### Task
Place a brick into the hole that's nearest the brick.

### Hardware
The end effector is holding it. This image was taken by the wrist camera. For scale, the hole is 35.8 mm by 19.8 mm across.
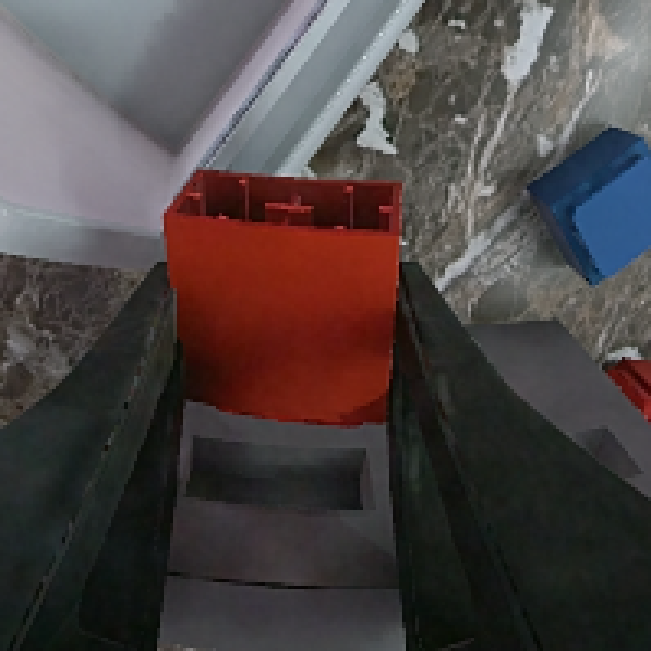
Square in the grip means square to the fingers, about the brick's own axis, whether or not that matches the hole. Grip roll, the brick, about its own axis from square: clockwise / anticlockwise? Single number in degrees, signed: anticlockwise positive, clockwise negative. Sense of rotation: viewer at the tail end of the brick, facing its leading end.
-9.6

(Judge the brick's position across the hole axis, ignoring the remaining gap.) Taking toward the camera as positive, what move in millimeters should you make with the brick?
-5.7 mm

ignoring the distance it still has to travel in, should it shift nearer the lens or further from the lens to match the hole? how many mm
further from the lens, 5.7 mm

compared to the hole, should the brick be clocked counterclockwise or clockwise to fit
counterclockwise

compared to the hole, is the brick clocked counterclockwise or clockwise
clockwise

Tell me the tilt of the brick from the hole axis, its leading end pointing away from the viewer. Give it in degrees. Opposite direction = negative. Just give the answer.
11.1

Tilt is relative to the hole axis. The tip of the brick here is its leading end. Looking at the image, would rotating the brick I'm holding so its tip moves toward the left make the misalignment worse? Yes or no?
No

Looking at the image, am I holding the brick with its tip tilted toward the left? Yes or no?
No

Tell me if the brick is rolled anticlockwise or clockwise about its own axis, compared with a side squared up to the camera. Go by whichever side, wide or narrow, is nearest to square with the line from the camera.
clockwise

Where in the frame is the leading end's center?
(292, 401)

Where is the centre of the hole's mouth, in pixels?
(278, 474)

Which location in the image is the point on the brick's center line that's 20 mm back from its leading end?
(290, 321)

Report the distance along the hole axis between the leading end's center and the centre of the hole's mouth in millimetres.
24.8 mm

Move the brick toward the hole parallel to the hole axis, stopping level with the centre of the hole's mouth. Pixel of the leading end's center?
(279, 493)

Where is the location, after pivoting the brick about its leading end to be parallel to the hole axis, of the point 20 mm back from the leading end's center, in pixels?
(304, 309)
